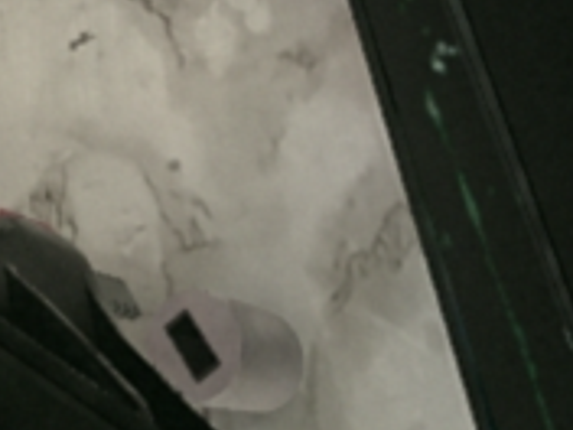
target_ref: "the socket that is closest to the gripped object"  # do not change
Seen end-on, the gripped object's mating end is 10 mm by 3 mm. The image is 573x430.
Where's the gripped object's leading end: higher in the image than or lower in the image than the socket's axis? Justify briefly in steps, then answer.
Leading end at (134, 301), socket at (191, 345)
Gap along the axis ≈ 27.2 mm
Pushed straight in, it lands at (191, 316)
Its miss has a component of 28.1 px toward the top of the picture
Scale that way ≈ 4.13 px/mm
Offset = 28.1 / 4.13 = 6.8 mm
=> higher
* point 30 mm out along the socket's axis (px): (127, 331)
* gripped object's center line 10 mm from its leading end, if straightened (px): (110, 295)
